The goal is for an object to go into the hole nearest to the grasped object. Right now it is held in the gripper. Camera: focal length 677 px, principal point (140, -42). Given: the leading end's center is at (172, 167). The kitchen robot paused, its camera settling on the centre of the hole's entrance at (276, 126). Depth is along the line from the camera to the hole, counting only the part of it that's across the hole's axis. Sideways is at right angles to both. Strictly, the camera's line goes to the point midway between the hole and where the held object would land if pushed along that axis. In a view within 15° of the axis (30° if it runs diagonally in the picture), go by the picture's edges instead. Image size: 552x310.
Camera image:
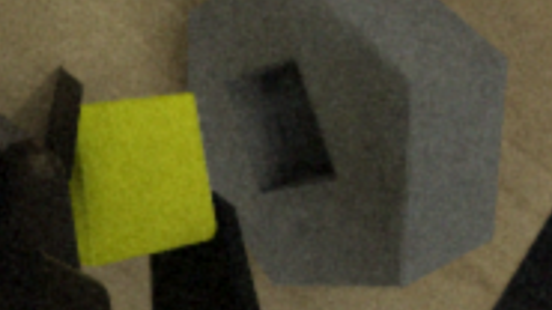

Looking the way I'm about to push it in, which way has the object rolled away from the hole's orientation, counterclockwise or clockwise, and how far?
Clockwise, 4.0°.
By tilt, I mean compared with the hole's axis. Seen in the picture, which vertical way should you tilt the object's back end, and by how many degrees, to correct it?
Down, 6.2°
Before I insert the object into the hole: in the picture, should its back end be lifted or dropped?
Dropped
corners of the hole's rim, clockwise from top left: (224, 82), (293, 53), (337, 180), (260, 193)
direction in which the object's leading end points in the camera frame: [0.87, 0.01, 0.49]
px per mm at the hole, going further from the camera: 2.5
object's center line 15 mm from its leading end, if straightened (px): (115, 184)
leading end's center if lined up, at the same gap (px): (169, 158)
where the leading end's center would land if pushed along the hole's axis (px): (278, 134)
